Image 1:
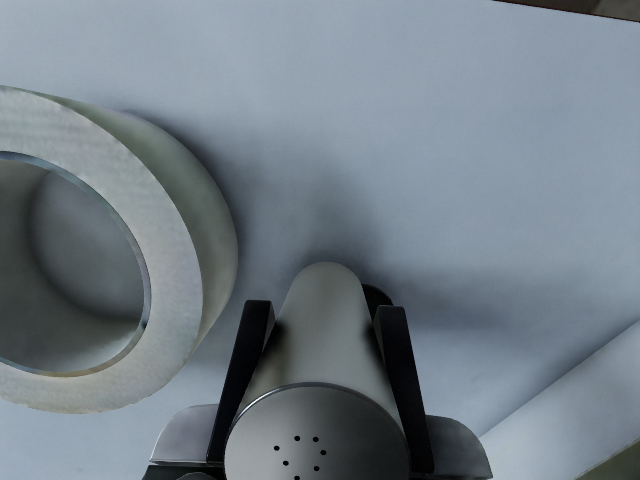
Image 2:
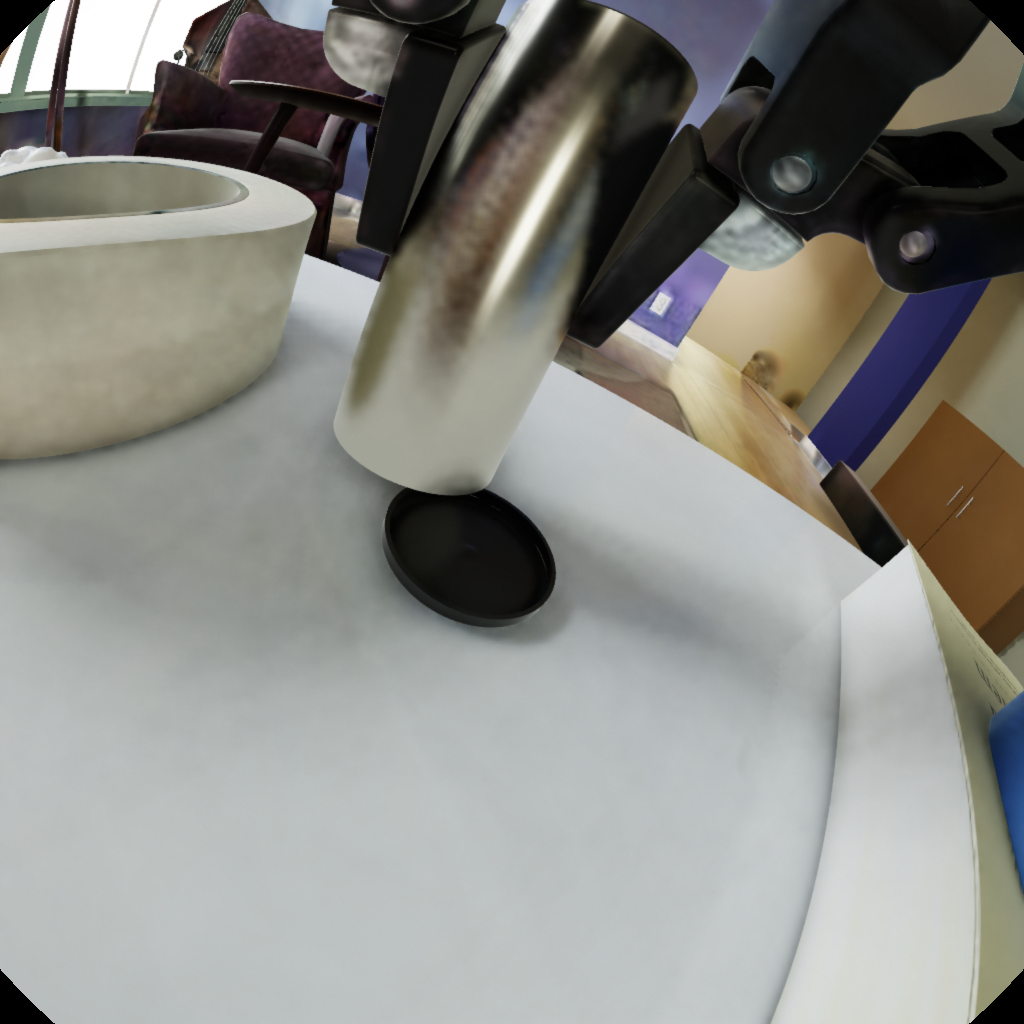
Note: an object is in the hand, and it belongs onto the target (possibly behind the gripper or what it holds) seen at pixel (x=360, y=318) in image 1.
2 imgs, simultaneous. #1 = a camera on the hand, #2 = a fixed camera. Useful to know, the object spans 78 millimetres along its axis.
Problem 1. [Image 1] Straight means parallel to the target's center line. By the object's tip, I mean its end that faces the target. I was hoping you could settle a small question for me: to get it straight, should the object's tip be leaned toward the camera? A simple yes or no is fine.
Yes

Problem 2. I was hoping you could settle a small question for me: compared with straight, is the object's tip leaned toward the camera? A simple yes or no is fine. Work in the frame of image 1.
No

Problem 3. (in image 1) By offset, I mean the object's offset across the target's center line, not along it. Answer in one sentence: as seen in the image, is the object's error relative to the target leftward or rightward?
Its error is leftward.

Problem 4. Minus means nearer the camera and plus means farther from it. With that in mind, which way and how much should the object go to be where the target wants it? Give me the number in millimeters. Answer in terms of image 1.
+14.7 mm

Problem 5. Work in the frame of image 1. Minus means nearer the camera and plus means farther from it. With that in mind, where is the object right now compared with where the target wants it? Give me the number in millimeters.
-14.7 mm
